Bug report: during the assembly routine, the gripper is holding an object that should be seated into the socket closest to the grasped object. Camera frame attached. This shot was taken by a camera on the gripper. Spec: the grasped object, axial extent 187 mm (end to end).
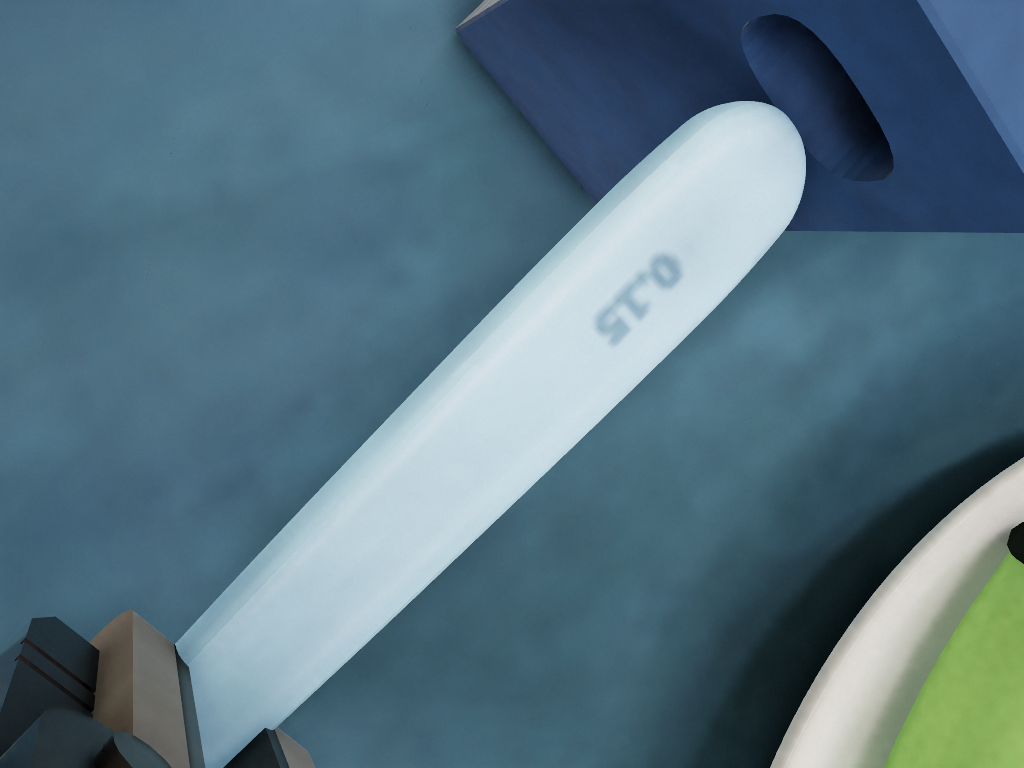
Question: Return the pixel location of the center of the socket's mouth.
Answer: (816, 102)
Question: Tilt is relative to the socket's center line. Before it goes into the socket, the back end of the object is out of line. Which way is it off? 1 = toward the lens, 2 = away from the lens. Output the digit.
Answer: 2
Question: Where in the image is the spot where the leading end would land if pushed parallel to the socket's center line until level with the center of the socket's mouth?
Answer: (800, 113)
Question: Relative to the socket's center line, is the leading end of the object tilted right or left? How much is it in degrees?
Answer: 3 degrees right
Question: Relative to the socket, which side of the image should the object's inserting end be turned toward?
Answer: Left
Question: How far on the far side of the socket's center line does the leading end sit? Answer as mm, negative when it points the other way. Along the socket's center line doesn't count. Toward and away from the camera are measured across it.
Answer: 3
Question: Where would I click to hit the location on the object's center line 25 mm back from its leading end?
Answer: (603, 300)
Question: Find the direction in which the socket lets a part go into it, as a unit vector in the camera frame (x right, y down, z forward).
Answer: [0.68, -0.72, 0.14]
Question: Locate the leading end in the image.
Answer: (790, 123)
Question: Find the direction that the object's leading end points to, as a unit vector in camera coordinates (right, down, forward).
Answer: [0.73, -0.69, 0.02]
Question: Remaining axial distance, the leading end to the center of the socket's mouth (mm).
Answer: 1 mm
